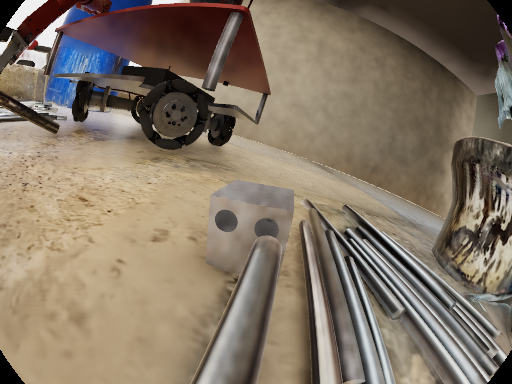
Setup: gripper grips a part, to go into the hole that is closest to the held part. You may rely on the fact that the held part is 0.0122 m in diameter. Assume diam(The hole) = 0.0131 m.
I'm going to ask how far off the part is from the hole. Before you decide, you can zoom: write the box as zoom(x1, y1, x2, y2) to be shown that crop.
zoom(190, 180, 330, 320)
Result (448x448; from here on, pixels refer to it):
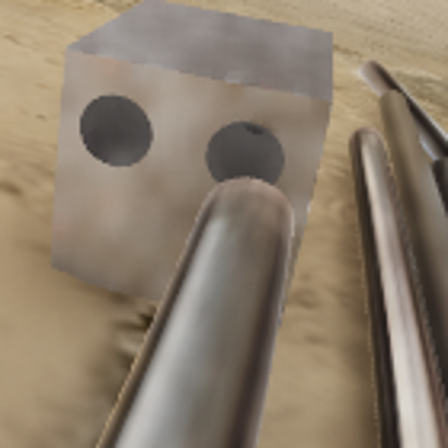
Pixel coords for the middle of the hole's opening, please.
(244, 159)
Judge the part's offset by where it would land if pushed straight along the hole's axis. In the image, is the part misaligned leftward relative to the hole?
No
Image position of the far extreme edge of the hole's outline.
(234, 193)
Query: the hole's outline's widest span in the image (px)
79 px
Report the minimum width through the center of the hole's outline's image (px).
72 px
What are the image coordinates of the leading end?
(248, 215)
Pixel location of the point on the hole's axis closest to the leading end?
(223, 224)
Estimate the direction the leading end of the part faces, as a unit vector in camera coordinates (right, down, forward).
[0.19, -0.24, 0.95]
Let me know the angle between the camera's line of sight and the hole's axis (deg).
24°
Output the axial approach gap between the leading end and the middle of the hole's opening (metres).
0.0231 m
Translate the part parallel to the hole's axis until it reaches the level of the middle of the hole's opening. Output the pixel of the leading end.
(265, 151)
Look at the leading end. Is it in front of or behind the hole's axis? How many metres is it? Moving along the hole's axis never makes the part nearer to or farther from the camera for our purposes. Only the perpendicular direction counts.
in front, 0.0023 m
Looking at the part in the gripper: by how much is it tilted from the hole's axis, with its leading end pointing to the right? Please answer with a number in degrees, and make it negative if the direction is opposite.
0
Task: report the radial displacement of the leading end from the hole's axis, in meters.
0.0038 m
